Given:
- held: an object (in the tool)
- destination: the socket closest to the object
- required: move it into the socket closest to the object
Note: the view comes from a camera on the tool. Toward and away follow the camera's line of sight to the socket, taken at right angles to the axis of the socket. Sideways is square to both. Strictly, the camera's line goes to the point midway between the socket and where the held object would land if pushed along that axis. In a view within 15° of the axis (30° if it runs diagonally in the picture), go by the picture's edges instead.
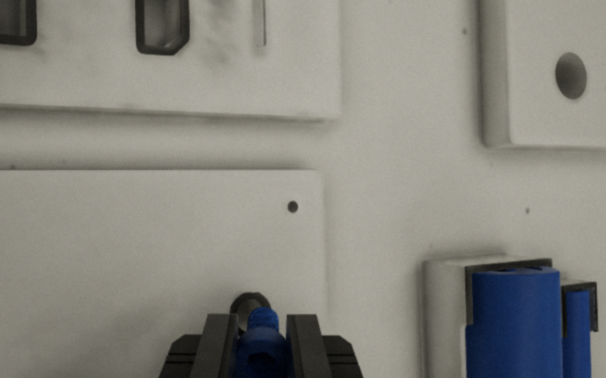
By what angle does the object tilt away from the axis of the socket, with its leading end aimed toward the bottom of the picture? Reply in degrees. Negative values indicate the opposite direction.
-19
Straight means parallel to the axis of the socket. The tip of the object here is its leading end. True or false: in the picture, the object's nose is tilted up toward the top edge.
True
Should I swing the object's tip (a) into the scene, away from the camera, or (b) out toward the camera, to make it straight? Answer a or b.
b
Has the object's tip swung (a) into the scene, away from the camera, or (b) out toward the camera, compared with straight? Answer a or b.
a
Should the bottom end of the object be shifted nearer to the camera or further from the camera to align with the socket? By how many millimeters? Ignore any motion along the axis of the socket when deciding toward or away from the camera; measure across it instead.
nearer, 1 mm
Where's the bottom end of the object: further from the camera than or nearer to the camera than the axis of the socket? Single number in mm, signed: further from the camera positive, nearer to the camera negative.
+1
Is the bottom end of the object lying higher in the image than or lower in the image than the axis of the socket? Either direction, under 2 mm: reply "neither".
neither
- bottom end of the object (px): [263, 320]
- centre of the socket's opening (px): [250, 315]
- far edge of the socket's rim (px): [264, 320]
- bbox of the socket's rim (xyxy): [235, 299, 265, 331]
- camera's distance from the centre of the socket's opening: 18.5 cm
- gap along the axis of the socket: 6 mm
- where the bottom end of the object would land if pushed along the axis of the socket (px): [252, 317]
